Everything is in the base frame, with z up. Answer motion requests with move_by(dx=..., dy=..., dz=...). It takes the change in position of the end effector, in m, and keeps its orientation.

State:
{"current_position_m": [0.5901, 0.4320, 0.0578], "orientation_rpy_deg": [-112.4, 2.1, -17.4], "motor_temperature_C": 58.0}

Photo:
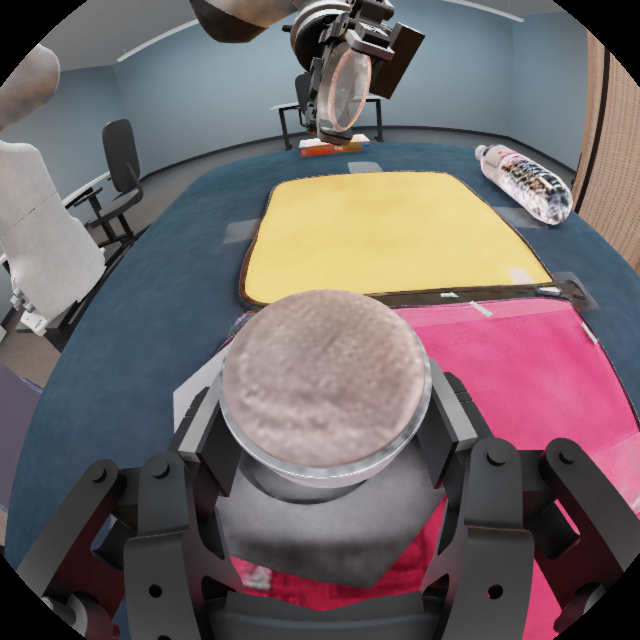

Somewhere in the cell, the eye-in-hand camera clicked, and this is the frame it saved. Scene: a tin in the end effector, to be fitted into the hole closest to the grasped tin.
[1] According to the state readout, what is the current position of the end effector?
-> [0.5901, 0.4320, 0.0578]
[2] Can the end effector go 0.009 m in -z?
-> move_by(dx=0.0000, dy=0.0000, dz=-0.0090)
